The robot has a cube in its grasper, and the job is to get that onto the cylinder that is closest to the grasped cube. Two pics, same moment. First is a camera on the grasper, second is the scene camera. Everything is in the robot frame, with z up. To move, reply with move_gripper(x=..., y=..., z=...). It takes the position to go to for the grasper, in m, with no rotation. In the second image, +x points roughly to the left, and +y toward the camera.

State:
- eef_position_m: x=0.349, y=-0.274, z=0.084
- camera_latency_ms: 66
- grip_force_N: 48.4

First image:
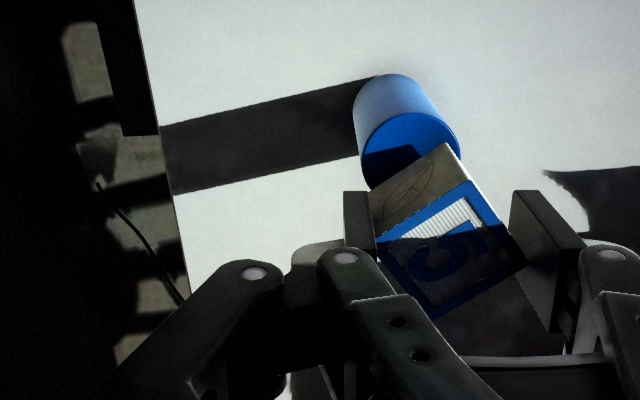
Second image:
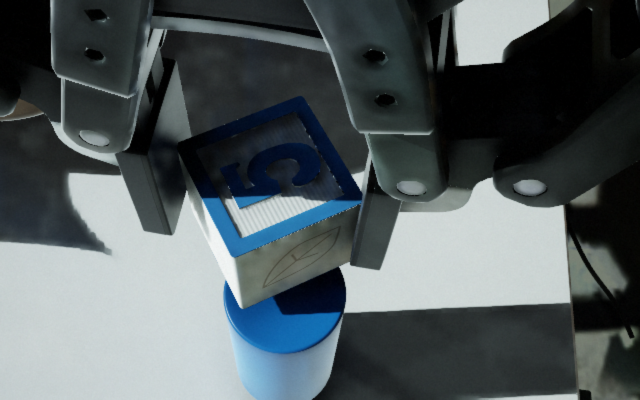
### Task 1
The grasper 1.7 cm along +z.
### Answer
move_gripper(x=0.349, y=-0.274, z=0.101)
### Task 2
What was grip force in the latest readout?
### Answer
48.4 N
